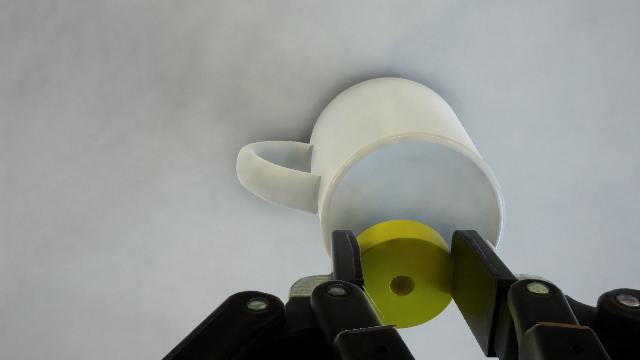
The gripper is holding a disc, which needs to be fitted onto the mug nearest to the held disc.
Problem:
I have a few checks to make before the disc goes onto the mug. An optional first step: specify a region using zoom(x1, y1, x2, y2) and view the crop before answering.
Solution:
zoom(240, 50, 550, 360)
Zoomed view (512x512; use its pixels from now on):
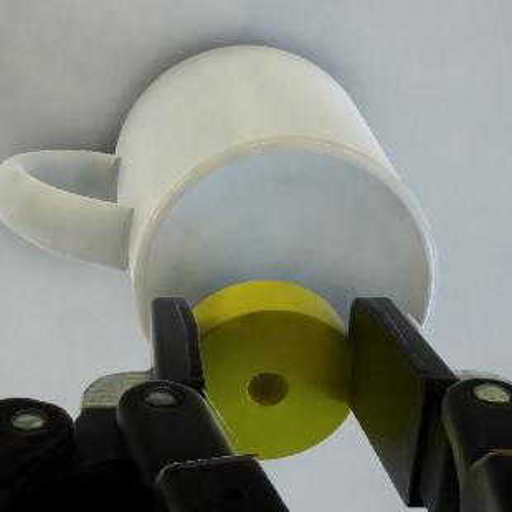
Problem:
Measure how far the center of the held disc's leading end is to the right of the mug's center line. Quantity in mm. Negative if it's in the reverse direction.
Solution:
-9.6
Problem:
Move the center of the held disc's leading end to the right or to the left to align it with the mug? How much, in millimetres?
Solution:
right, 9.6 mm
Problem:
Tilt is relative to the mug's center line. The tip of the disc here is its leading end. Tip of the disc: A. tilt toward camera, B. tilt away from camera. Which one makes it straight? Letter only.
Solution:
B
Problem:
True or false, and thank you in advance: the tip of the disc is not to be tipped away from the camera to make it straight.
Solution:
False
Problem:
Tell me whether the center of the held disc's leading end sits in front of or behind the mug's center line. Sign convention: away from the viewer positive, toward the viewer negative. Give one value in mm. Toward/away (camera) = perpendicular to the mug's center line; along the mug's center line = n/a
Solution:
8.9
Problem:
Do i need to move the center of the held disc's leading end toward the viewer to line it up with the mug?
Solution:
yes
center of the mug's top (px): [285, 286]
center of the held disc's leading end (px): [258, 355]
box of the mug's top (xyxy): [160, 164, 411, 398]
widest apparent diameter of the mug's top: 250 px
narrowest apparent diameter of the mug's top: 231 px
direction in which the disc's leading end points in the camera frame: [-0.03, -0.45, 0.89]
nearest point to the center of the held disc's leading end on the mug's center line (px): [291, 303]
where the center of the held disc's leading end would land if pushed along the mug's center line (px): [253, 336]
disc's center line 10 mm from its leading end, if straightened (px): [263, 377]
